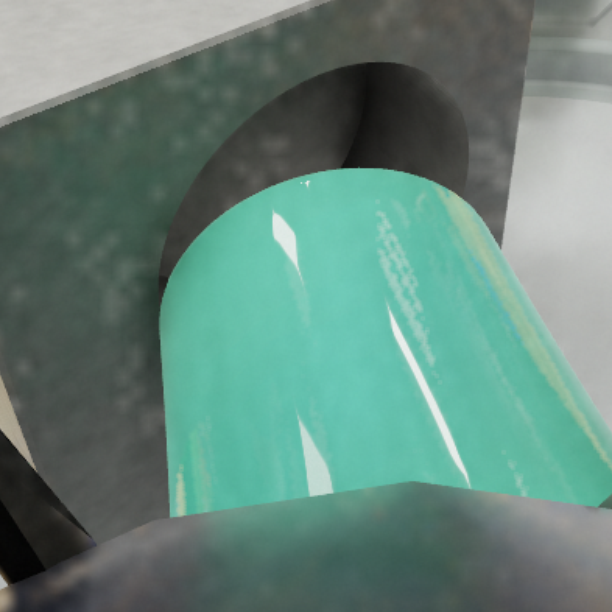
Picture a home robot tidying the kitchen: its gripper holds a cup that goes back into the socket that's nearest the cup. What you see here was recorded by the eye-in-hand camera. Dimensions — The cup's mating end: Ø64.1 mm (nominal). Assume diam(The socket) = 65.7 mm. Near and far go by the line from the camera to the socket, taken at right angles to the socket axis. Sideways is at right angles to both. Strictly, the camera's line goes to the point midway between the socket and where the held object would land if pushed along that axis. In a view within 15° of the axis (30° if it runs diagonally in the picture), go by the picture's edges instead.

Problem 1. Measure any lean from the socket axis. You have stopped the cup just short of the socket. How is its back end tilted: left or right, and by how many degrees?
Left, 20°
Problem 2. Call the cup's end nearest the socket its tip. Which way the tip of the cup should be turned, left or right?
It should be turned to the left.
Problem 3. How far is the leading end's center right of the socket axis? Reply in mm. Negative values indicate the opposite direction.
-6
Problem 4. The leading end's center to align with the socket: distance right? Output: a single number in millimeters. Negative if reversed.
6
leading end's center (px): [327, 286]
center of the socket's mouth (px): [322, 234]
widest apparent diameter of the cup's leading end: 321 px
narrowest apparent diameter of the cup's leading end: 214 px
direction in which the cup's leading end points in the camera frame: [-0.22, -0.80, 0.56]
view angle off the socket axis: 51 deg
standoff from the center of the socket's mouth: 11 mm
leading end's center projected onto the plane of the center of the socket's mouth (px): [293, 251]
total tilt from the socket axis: 21 deg
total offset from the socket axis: 6 mm
